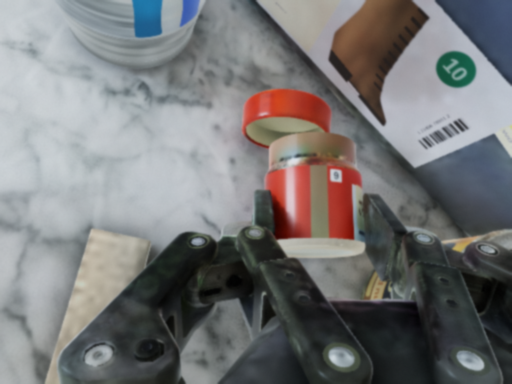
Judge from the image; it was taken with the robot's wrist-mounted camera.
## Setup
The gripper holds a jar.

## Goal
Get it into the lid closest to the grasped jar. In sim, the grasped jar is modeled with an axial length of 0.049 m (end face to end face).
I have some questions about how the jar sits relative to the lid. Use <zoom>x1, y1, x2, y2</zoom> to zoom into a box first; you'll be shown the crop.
<zoom>190, 60, 410, 280</zoom>
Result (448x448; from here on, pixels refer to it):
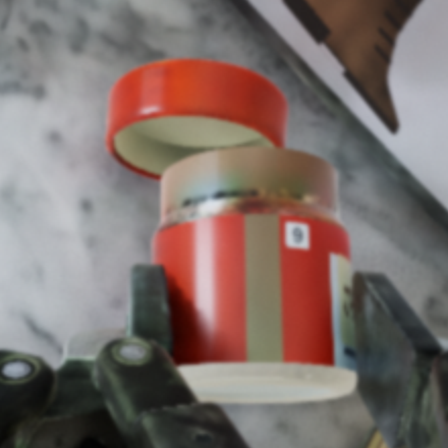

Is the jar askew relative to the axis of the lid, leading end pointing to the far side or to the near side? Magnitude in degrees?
Near side, 0.8°

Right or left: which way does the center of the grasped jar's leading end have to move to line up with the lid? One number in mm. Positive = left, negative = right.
13

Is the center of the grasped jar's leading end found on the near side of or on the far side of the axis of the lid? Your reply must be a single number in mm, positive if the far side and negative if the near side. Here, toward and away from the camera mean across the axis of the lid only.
-5

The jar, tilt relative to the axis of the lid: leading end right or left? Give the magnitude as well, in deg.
Left, 4.3°

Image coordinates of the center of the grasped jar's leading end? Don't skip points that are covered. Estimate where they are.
(247, 181)

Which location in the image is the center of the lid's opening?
(193, 153)

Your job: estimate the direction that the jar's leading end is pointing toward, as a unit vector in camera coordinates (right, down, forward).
[0.02, -0.97, 0.25]

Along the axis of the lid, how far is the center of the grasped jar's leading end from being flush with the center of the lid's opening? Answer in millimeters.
8 mm

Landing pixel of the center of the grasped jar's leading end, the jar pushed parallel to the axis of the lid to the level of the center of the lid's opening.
(249, 148)

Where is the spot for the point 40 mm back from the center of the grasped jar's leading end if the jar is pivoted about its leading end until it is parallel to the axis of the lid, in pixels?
(237, 351)

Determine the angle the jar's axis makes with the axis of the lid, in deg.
4.3°
